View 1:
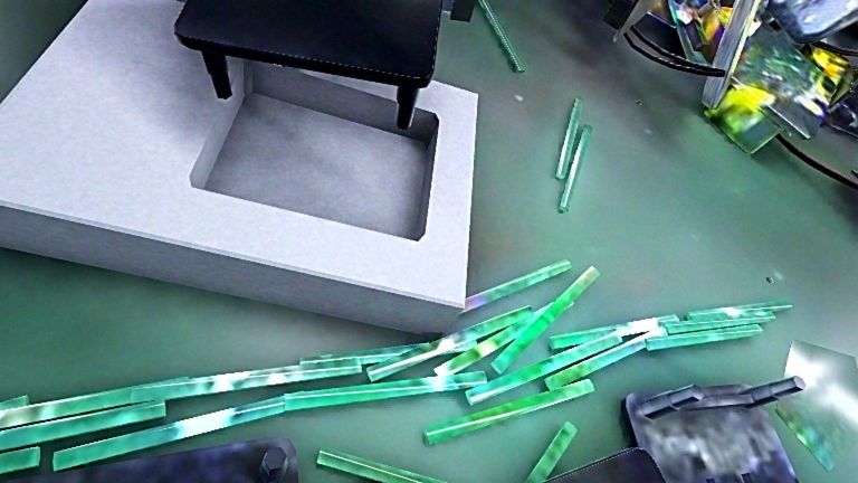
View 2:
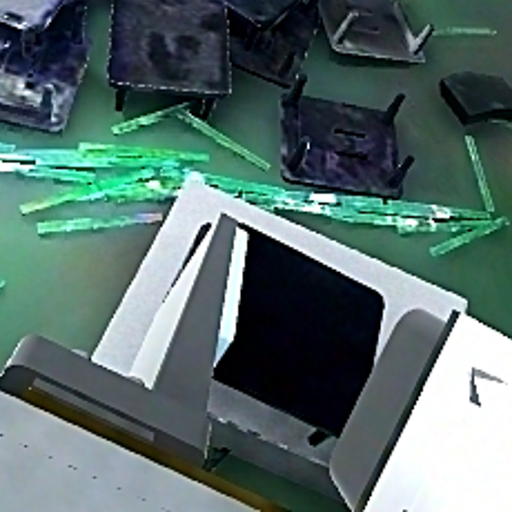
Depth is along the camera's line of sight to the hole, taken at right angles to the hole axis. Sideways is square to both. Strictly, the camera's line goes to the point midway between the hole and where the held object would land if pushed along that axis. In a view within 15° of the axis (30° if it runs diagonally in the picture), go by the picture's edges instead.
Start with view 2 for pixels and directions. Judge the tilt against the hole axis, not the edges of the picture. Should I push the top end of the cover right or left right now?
Left
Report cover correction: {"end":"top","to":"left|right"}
{"end":"top","to":"left"}
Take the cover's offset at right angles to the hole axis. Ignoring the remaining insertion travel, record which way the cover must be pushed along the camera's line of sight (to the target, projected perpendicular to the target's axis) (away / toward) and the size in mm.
Away, 14.8 mm
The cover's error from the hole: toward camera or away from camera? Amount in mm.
Toward camera, 14.8 mm.
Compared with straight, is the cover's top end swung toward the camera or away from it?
The top end is swung away from the camera.
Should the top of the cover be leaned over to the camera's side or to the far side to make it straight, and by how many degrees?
To the camera's side, 5 degrees.
